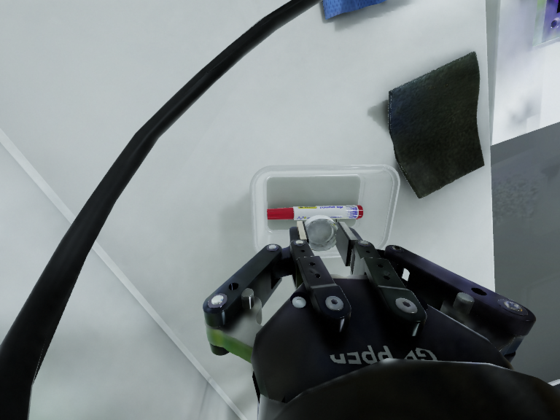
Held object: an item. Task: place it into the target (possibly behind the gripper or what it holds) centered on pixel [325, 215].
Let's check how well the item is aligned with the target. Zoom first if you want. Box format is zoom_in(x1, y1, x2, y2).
zoom_in(160, 100, 480, 420)
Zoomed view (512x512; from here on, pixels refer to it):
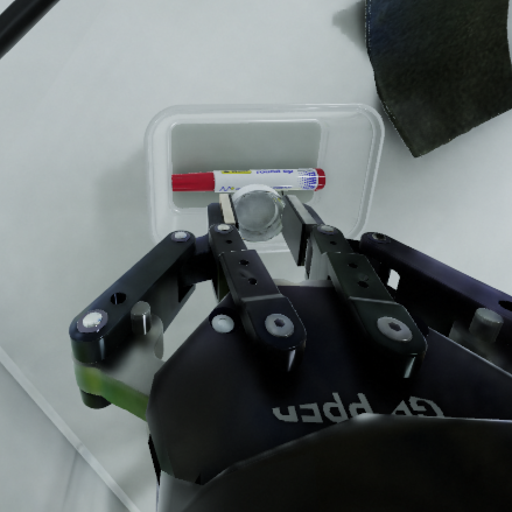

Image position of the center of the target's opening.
(265, 185)

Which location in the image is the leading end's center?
(254, 209)

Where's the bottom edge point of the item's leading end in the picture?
(253, 233)

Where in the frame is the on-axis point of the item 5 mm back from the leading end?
(256, 213)

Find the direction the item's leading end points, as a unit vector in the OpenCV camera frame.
[0.03, -0.33, 0.94]

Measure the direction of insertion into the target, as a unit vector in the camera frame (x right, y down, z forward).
[-0.09, -0.29, 0.95]

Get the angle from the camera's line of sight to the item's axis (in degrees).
28 degrees

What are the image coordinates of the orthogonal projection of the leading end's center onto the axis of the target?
(291, 210)

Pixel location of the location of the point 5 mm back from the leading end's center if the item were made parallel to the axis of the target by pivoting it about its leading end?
(257, 212)

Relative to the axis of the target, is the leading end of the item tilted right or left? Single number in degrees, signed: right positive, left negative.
7

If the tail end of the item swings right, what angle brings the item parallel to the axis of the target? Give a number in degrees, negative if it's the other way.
7

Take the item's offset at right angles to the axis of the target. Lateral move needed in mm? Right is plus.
21.7 mm

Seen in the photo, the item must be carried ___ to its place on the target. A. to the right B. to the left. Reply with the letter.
A
